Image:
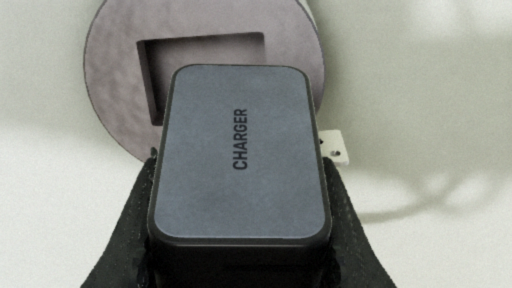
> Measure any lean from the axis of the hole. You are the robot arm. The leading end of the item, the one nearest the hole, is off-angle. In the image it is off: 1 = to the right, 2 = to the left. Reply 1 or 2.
2

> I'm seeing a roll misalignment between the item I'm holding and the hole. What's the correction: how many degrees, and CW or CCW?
6° CCW

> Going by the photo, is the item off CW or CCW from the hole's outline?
It's off 6° CW.

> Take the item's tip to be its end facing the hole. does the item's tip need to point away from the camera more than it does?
yes

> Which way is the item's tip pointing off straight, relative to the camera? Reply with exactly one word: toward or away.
toward

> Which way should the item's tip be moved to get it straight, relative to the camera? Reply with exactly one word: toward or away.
away

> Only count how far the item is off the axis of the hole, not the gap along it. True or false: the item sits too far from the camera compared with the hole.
False

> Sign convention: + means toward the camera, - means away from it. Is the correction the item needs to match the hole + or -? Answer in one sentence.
The correction is -.

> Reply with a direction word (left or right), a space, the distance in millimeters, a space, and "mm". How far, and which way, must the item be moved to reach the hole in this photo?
left 12.2 mm

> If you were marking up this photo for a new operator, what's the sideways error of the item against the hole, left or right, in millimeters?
Right, 12.2 mm

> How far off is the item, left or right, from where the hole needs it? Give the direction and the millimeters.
12.2 mm right
